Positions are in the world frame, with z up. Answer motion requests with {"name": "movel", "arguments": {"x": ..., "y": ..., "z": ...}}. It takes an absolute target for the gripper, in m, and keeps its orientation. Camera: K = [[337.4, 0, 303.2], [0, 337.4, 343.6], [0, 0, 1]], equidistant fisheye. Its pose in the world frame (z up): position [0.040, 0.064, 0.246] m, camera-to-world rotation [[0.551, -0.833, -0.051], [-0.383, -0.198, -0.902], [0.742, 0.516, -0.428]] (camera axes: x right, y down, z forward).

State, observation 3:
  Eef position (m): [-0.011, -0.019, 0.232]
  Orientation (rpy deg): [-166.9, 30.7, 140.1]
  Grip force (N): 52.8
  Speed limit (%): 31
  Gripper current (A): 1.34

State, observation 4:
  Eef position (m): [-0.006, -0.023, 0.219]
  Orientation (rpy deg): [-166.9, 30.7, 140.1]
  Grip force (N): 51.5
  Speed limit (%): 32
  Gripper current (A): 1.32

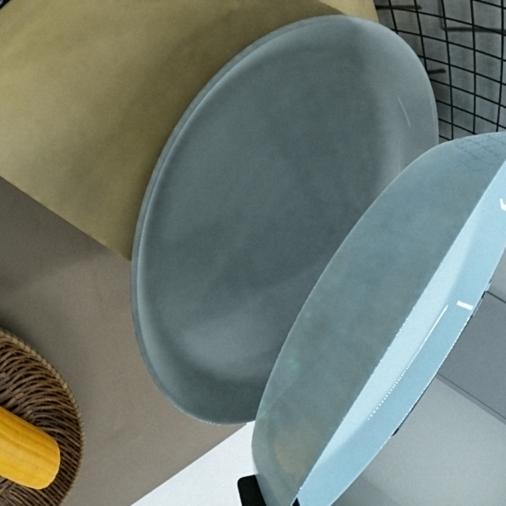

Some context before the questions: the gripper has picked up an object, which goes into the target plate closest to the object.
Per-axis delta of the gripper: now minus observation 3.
[0.005, -0.004, -0.013]
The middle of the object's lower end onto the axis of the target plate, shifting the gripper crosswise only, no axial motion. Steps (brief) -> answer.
Now at [-0.006, -0.023, 0.219]
Move by [0.017, 0.015, 0.000]
x: -0.006 + 0.017 = 0.011
y: -0.023 + 0.015 = -0.008
z: 0.219 + 0.000 = 0.219
=> {"name": "movel", "arguments": {"x": 0.011, "y": -0.008, "z": 0.219}}
